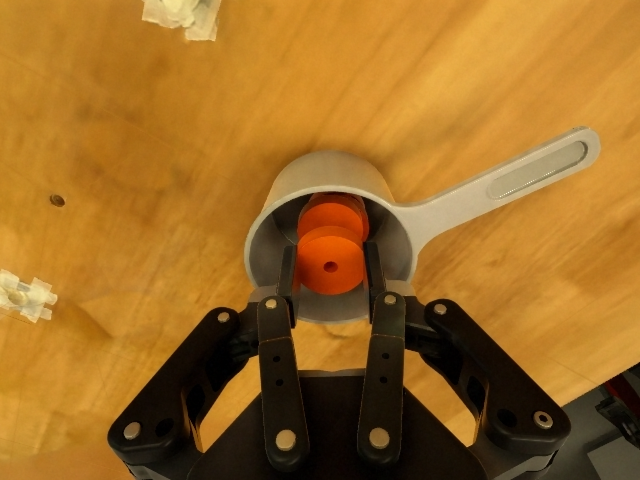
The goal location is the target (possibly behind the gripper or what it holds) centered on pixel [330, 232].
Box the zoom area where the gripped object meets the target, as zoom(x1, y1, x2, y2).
zoom(260, 170, 380, 290)
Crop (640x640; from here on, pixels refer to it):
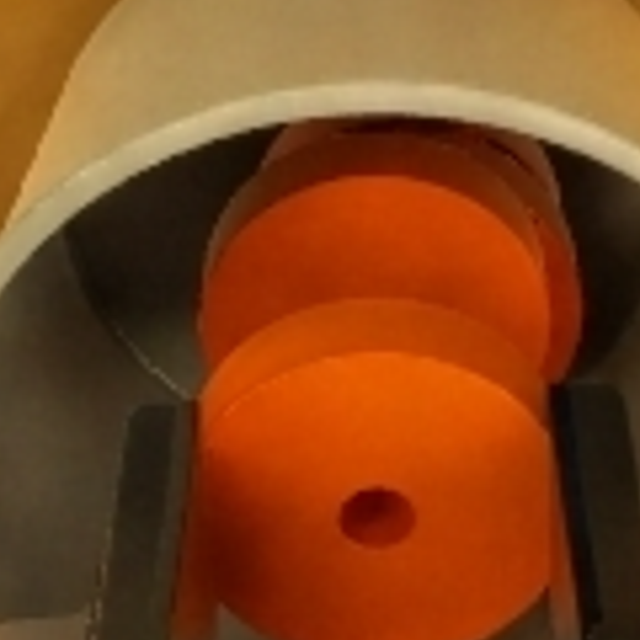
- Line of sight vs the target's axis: 33.0 degrees
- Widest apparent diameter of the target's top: 352 px
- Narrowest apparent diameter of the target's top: 291 px
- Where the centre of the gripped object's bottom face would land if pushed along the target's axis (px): (373, 346)
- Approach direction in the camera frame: [0.01, -0.56, 0.83]
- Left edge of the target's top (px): (198, 335)
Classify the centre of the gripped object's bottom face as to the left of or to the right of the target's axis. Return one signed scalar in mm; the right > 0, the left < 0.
0
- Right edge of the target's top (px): (552, 327)
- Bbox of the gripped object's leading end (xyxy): [188, 295, 563, 600]
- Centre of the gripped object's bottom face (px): (375, 455)
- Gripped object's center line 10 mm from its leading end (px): (377, 519)
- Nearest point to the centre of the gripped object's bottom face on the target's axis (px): (377, 439)
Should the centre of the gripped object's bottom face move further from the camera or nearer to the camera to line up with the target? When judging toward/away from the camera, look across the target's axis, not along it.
Nearer
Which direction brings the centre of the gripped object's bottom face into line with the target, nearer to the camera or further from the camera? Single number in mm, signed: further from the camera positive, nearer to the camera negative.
-2
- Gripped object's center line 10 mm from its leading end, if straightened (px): (376, 519)
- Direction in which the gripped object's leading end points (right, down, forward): [0.01, -0.56, 0.83]
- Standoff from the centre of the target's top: 19 mm
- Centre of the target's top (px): (375, 331)
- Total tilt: 0.5 degrees
